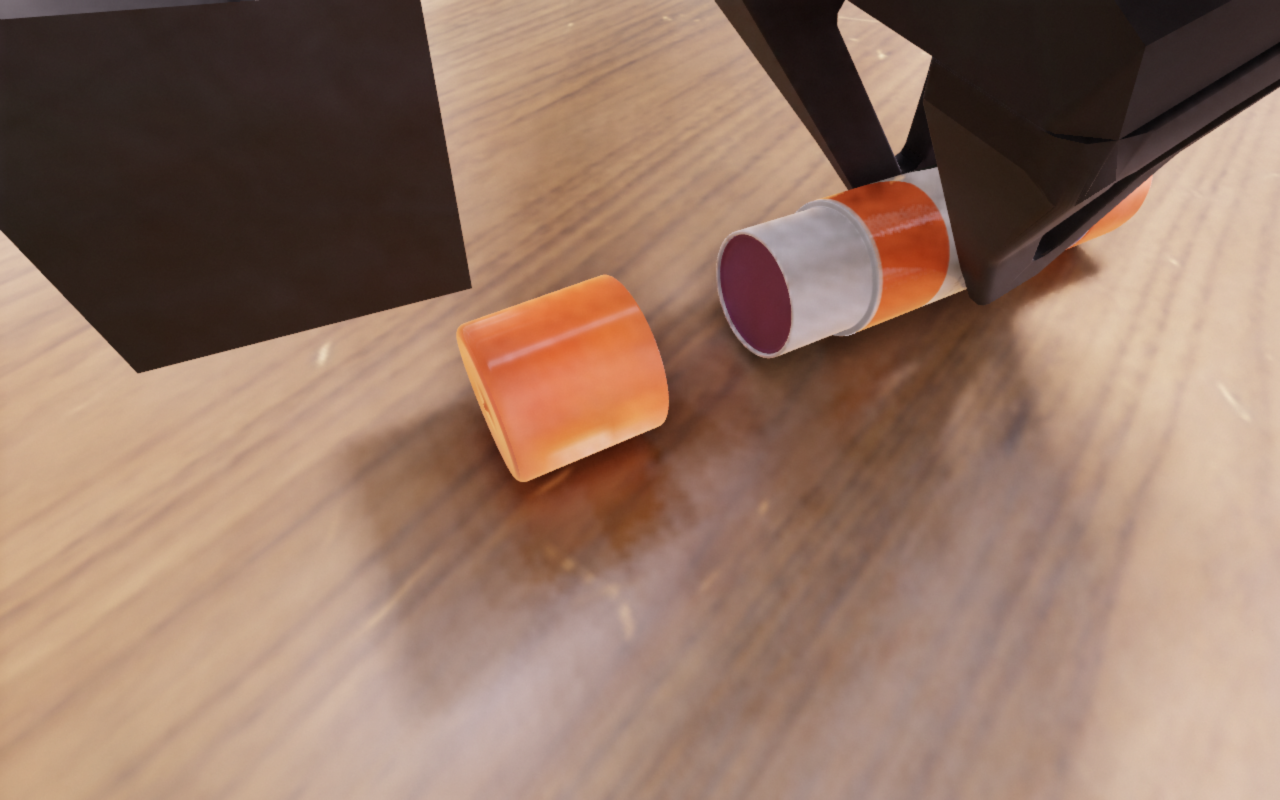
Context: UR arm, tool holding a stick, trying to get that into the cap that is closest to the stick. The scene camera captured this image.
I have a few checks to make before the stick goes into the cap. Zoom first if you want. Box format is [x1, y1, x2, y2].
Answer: [530, 50, 1030, 550]
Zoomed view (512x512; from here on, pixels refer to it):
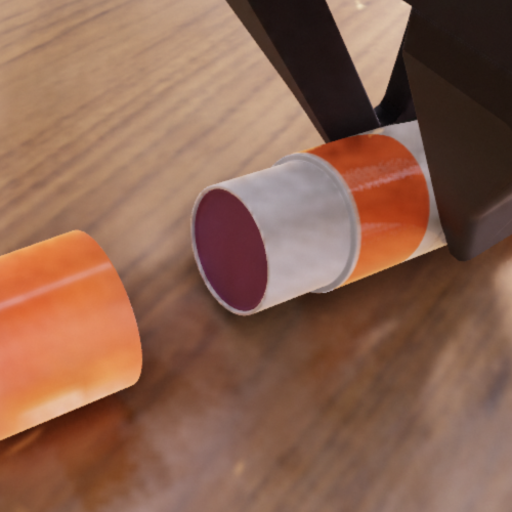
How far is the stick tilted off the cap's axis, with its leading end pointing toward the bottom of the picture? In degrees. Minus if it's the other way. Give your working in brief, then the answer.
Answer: Leading end at [226, 252]
30 mm back along its center line: [352, 208]
If it were straight, that would be at [350, 205]
The difference has a component of 3.8 px toward the bottom of the picture
At about 5.1 px/mm, that's 3.8 / 5.1 = 0.7 mm
Its tail end leans asin(0.7 / 30) = 1° that way, so its leading end points toward the top of the picture
=> -1
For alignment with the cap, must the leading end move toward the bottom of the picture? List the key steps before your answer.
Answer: Leading end at [226, 252], cap at [100, 309]
Gap along the axis ≈ 26.7 mm
Pushed straight in, it lands at [96, 301]
Its miss has a component of 9.2 px toward the top of the picture
Scale that way ≈ 6.01 px/mm
Offset = 9.2 / 6.01 = 1.5 mm
=> yes
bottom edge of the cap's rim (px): [127, 380]
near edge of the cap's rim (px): [127, 300]
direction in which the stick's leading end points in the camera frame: [-0.89, 0.34, -0.31]
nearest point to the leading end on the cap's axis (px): [231, 259]
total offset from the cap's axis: 1.7 mm
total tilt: 1°
